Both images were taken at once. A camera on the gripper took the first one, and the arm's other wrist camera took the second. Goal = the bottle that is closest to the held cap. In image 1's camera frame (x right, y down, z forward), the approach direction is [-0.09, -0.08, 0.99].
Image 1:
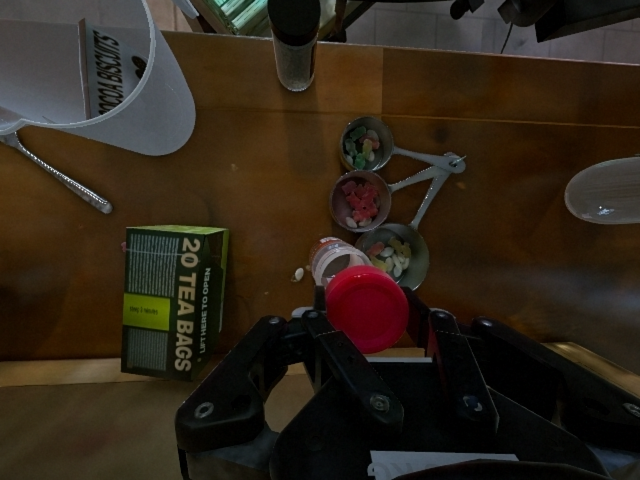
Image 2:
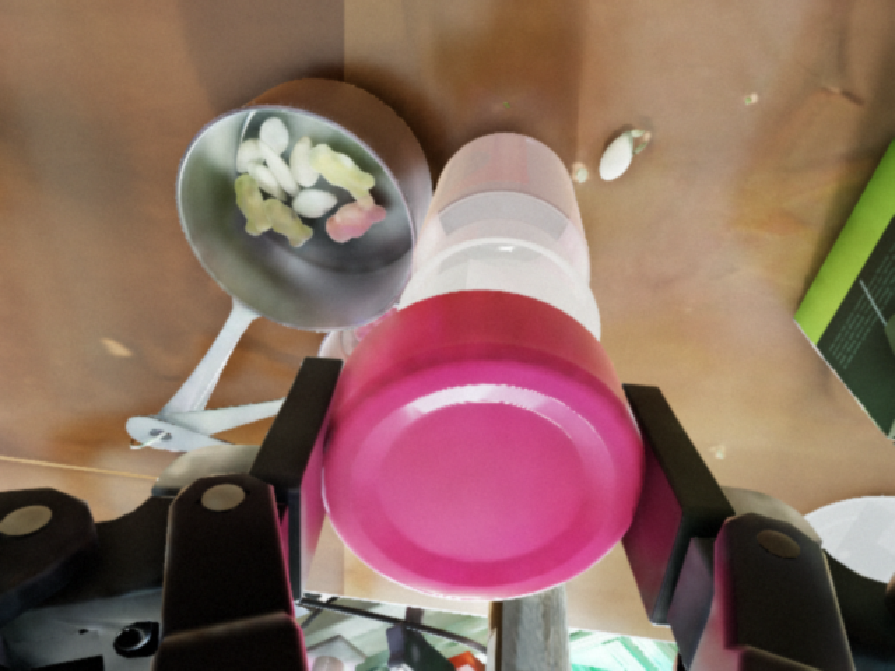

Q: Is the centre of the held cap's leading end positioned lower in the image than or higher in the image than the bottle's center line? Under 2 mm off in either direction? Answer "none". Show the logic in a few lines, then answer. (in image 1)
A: Leading end at (361, 302), bottle at (345, 277)
Gap along the axis ≈ 41.0 mm
Pushed straight on, it lands at (349, 286)
Its miss has a component of 9.0 px down in the image
Scale that way ≈ 1.15 px/mm
Offset = 9.0 / 1.15 = 7.8 mm
Final answer: lower
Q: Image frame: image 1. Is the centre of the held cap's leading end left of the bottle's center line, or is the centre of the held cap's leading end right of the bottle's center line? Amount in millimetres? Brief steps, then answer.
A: Leading end at (361, 302), bottle at (345, 277)
Gap along the axis ≈ 41.0 mm
Pushed straight on, it lands at (349, 286)
Its miss has a component of 3.6 px right
Scale that way ≈ 1.16 px/mm
Offset = 3.6 / 1.16 = 3.1 mm
Final answer: 3.1 mm right
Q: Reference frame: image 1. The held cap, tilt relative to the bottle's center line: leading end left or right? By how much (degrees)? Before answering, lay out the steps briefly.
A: Leading end at (361, 302)
20 mm back along its center line: (367, 316)
If it were straight, that would be at (370, 314)
The difference has a component of 2.8 px left
At about 1.64 px/mm, that's 2.8 / 1.64 = 1.7 mm
Its tail end leans asin(1.7 / 20) = 5° that way, so its leading end points right
Final answer: 5° right
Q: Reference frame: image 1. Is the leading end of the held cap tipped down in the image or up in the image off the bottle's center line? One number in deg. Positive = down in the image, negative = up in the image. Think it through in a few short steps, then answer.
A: Leading end at (361, 302)
20 mm back along its center line: (367, 316)
If it were straight, that would be at (370, 314)
The difference has a component of 1.8 px down in the image
At about 1.62 px/mm, that's 1.8 / 1.62 = 1.1 mm
Its tail end leans asin(1.1 / 20) = 3° that way, so its leading end points up in the image
Final answer: -3
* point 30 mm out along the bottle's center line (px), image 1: (353, 287)
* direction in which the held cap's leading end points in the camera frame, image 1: [0.00, -0.14, 0.99]
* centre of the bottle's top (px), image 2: (495, 342)
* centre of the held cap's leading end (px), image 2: (477, 419)
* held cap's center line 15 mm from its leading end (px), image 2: (480, 473)
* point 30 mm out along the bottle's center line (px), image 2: (491, 418)
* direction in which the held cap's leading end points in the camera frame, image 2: [0.01, -0.47, 0.88]
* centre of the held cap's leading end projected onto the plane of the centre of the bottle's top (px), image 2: (486, 313)
